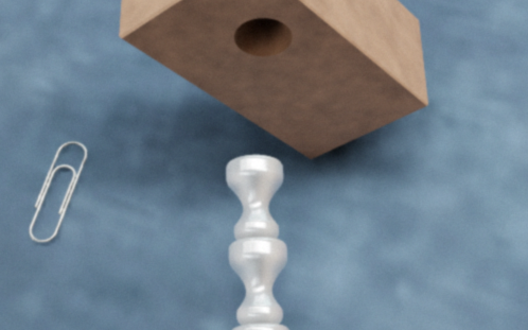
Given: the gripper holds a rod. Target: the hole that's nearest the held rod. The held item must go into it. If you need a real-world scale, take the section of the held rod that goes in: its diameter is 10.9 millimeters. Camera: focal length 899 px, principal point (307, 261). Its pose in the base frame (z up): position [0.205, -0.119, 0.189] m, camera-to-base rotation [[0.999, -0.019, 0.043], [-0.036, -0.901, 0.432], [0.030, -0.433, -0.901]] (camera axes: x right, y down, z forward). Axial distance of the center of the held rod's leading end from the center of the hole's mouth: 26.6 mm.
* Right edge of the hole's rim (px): (292, 37)

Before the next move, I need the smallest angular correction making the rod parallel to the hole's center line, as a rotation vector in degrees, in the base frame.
[-11, 0, -1]

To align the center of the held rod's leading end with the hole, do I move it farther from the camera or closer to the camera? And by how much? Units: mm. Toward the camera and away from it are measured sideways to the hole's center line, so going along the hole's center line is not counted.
Closer, 4.5 mm

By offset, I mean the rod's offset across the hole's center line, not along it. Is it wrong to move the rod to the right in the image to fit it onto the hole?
No

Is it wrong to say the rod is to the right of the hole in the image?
Yes
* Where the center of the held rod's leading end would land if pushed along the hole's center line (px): (253, 52)

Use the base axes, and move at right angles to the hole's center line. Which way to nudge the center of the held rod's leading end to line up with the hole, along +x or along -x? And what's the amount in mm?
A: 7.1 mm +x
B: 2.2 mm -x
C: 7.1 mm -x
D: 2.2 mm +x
D
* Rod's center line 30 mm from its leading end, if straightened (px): (256, 307)
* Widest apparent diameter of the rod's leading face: 57 px
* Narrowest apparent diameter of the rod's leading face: 20 px
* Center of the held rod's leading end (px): (254, 163)
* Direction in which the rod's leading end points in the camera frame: [-0.04, -0.97, 0.25]

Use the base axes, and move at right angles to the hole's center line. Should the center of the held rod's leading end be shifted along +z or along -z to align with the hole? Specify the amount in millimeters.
+z, 4.5 mm
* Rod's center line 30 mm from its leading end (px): (259, 316)
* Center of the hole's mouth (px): (263, 37)

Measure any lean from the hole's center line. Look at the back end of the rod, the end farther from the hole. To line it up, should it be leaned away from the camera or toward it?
Toward it

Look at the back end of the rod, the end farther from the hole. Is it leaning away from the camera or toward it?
Away
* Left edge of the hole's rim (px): (234, 37)
